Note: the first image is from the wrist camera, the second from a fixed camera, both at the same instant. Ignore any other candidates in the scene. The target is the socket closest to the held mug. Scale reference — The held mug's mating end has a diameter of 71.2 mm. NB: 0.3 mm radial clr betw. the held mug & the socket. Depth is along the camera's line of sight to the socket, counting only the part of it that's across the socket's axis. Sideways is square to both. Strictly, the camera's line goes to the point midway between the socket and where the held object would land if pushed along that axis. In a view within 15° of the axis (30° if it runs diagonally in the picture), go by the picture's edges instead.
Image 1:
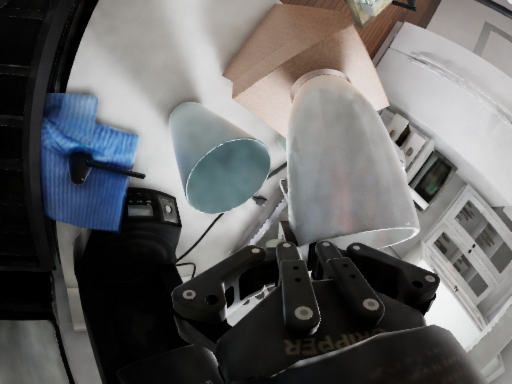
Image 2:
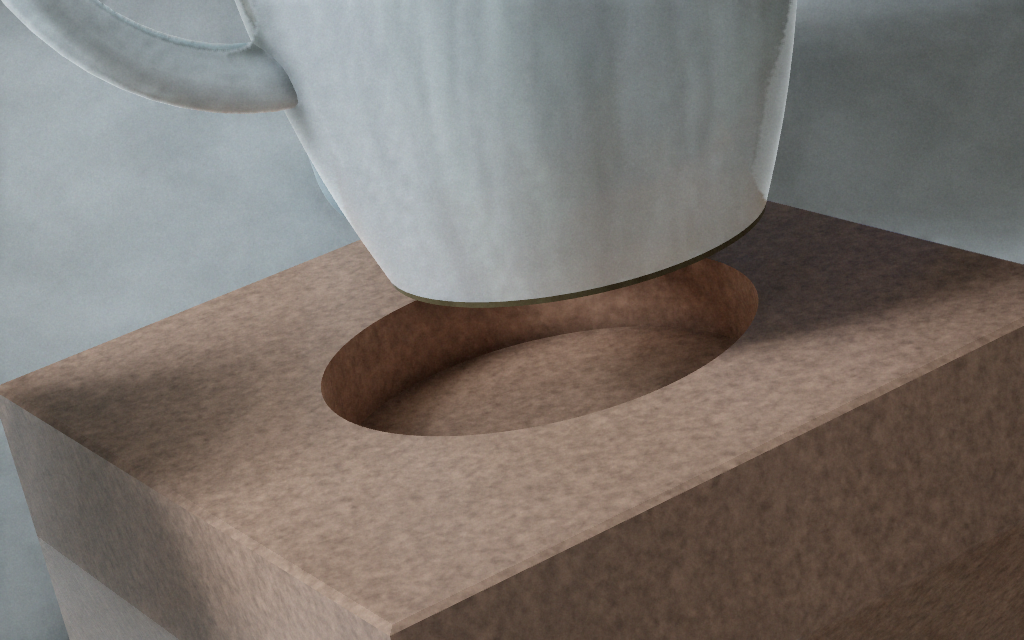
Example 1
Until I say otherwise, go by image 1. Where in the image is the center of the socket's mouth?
[321, 94]
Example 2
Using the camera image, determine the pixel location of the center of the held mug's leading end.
[324, 97]
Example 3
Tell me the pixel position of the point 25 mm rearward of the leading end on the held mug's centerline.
[329, 115]
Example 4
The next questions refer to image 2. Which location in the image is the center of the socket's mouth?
[538, 337]
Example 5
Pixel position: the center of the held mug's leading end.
[577, 236]
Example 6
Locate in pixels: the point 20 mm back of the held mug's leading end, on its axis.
[551, 117]
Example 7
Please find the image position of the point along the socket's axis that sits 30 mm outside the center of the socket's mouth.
[498, 163]
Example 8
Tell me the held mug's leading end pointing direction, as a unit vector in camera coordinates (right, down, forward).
[0.21, 0.92, 0.33]
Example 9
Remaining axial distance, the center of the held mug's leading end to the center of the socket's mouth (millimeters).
14.9 mm
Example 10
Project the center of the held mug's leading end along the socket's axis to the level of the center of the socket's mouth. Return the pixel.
[595, 322]
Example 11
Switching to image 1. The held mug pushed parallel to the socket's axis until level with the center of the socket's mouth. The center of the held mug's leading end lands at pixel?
[321, 88]
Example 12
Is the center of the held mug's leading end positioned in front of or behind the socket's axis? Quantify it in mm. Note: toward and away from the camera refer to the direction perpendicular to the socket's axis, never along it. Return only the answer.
in front, 9.5 mm
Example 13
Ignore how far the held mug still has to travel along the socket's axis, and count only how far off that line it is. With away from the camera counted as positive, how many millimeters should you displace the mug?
9.5 mm
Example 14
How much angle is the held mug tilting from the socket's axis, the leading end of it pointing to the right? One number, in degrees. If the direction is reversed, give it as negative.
1
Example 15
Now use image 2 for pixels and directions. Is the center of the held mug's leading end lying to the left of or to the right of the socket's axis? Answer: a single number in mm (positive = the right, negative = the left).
9.6
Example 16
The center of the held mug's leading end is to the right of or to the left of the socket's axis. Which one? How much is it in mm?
right, 9.6 mm
